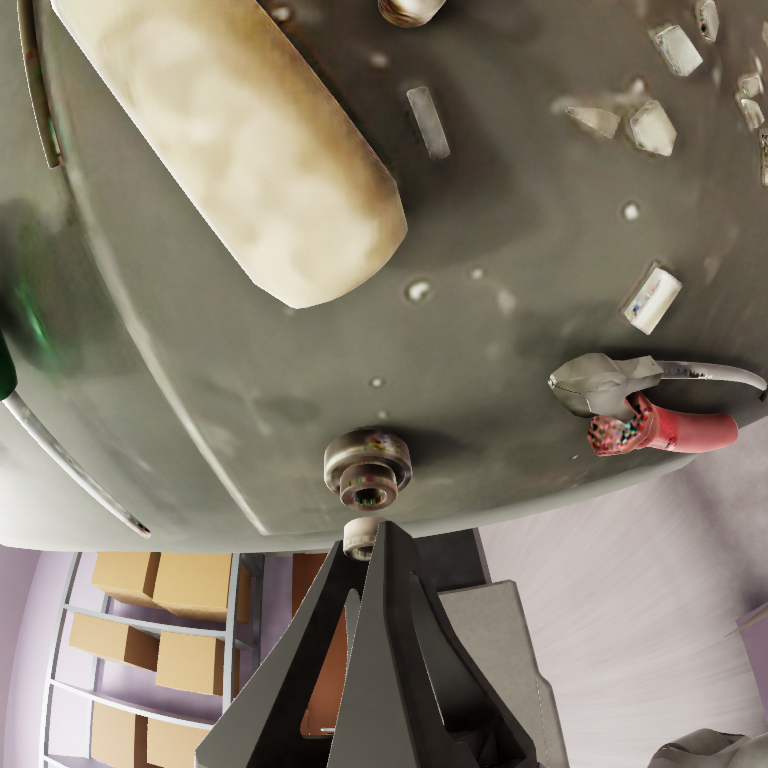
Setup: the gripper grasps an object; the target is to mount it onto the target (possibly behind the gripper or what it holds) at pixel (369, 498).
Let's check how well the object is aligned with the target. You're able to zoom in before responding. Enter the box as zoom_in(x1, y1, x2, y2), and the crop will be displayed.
zoom_in(300, 450, 420, 570)
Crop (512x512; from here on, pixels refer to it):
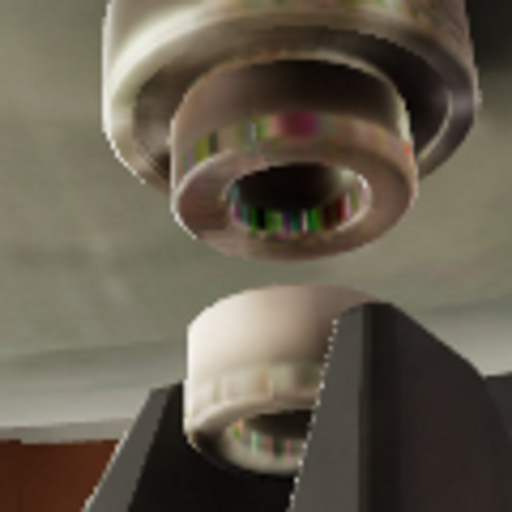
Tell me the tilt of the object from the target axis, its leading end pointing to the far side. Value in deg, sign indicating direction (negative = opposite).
1
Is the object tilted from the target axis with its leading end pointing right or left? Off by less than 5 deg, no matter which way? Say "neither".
neither
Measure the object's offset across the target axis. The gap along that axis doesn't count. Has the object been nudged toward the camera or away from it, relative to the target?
Toward it
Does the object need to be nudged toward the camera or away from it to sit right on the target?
Away from it
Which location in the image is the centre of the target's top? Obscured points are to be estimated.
(295, 207)
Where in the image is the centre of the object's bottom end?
(302, 331)
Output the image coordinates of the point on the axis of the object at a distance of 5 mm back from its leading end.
(303, 393)
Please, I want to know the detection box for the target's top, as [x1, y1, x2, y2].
[172, 139, 419, 267]
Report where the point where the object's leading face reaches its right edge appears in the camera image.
(415, 327)
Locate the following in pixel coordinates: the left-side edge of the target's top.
(171, 216)
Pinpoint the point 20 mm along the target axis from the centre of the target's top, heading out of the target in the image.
(317, 444)
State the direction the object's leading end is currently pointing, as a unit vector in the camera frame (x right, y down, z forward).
[-0.03, -0.65, 0.76]
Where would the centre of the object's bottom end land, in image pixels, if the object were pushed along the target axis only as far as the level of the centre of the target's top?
(289, 188)
